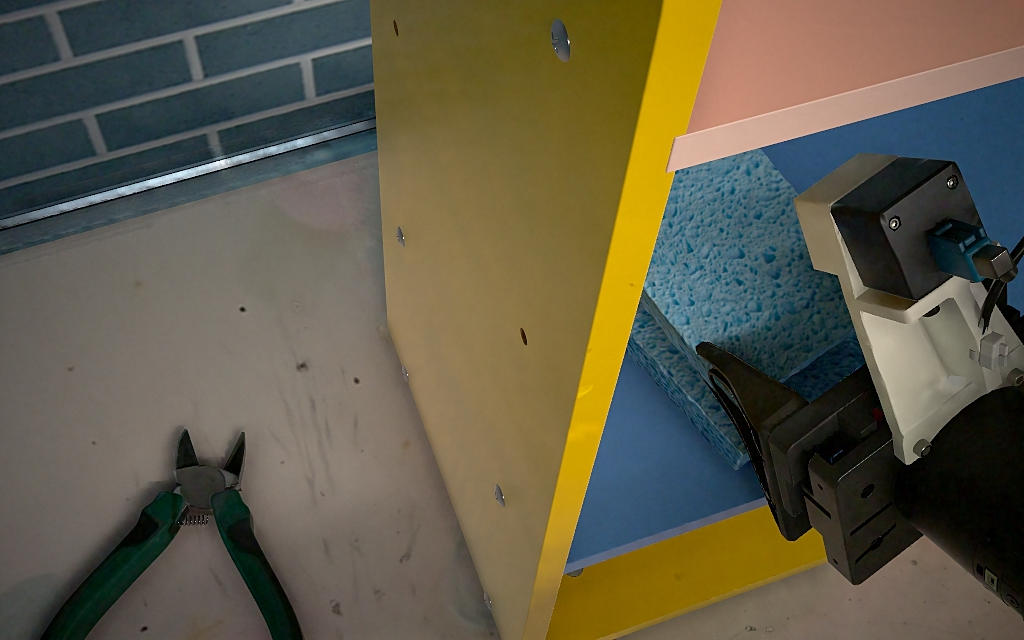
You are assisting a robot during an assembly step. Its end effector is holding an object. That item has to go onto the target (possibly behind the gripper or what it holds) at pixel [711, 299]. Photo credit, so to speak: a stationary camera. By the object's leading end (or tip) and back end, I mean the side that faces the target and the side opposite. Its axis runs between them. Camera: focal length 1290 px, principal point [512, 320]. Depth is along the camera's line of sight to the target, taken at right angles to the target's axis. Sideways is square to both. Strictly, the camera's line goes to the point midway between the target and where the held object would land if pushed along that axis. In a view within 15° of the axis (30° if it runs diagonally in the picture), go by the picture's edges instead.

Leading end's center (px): [712, 250]
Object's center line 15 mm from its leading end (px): [718, 236]
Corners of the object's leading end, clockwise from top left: [548, 190], [692, 94], [882, 313], [733, 421]
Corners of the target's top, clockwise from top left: [548, 246], [683, 159], [879, 353], [742, 457]
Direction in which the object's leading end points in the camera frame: [0.00, 0.33, 0.94]
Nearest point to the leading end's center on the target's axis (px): [721, 270]
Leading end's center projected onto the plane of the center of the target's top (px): [702, 280]
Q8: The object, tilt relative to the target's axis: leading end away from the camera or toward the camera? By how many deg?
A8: Away, 10.5°
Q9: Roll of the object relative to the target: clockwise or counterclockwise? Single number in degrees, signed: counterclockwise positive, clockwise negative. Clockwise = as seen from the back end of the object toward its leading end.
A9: -2.0
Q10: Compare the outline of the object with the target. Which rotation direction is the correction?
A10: Counterclockwise
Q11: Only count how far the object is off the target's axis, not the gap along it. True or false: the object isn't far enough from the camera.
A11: False
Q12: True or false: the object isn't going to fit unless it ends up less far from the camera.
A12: True
